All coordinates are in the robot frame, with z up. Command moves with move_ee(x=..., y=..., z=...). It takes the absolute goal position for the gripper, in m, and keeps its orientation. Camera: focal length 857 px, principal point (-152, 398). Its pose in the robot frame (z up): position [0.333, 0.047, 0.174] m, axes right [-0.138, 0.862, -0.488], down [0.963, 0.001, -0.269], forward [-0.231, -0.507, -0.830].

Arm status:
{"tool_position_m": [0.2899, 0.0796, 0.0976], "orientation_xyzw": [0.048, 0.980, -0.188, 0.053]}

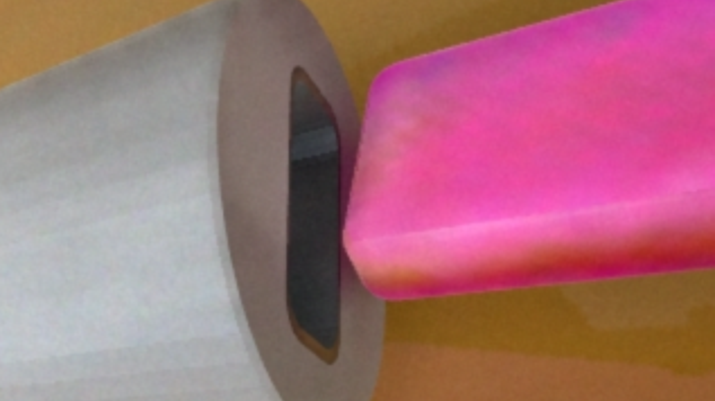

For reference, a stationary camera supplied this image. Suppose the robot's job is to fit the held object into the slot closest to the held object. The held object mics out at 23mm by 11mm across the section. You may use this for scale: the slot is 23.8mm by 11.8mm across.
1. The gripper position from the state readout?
[0.2899, 0.0796, 0.0976]
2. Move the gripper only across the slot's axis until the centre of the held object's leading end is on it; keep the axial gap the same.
move_ee(x=0.2957, y=0.0775, z=0.1045)
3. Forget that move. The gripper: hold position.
move_ee(x=0.2899, y=0.0796, z=0.0976)
